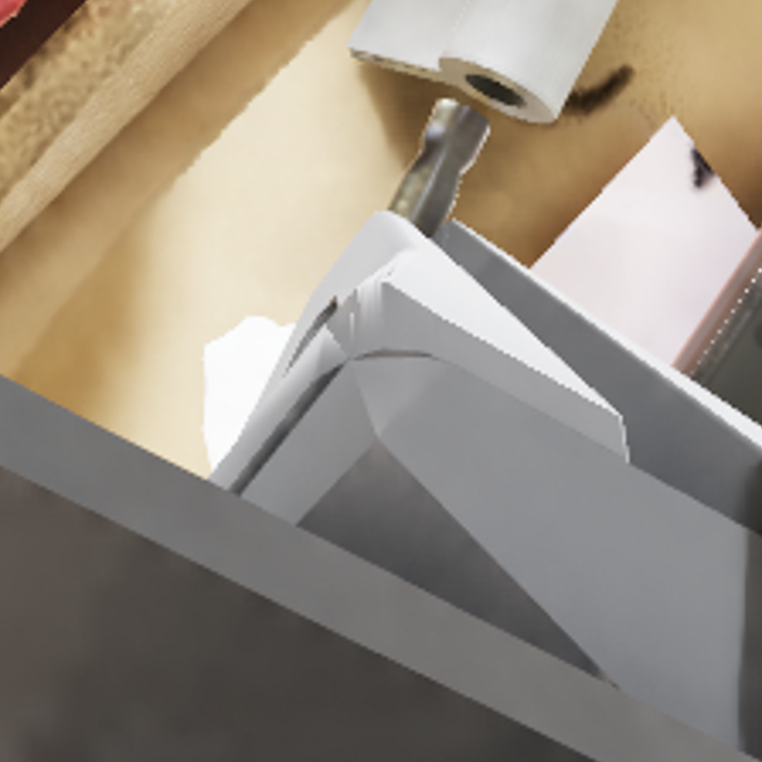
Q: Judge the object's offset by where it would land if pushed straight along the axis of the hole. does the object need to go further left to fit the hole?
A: no
